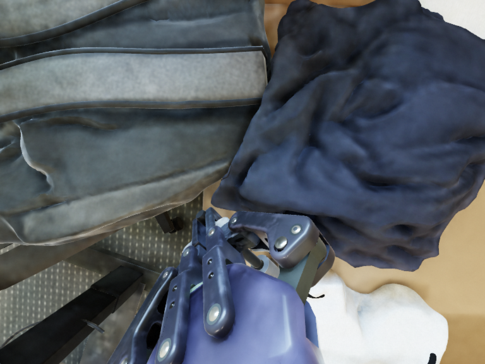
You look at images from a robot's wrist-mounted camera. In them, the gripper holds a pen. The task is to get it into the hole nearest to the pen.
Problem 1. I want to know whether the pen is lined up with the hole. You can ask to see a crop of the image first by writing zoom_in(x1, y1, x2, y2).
zoom_in(190, 210, 290, 310)
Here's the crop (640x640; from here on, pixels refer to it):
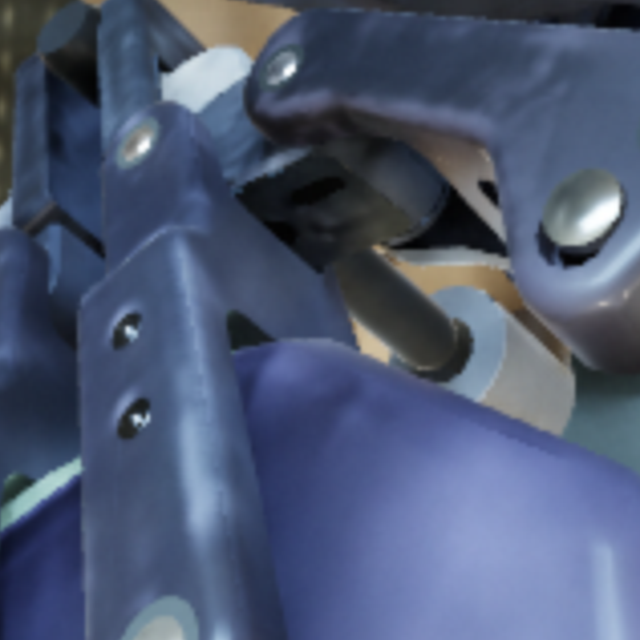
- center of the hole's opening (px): (444, 350)
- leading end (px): (435, 345)
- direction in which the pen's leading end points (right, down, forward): [0.58, 0.67, 0.47]
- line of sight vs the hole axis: 43 deg
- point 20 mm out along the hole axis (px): (381, 294)
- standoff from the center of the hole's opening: 5.4 mm
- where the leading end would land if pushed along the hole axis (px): (452, 359)
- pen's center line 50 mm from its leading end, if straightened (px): (259, 190)
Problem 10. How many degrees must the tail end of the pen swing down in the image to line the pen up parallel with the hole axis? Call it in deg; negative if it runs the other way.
-1
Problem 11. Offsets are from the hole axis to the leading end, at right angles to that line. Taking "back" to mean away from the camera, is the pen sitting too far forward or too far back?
too far forward
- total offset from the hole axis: 2.6 mm
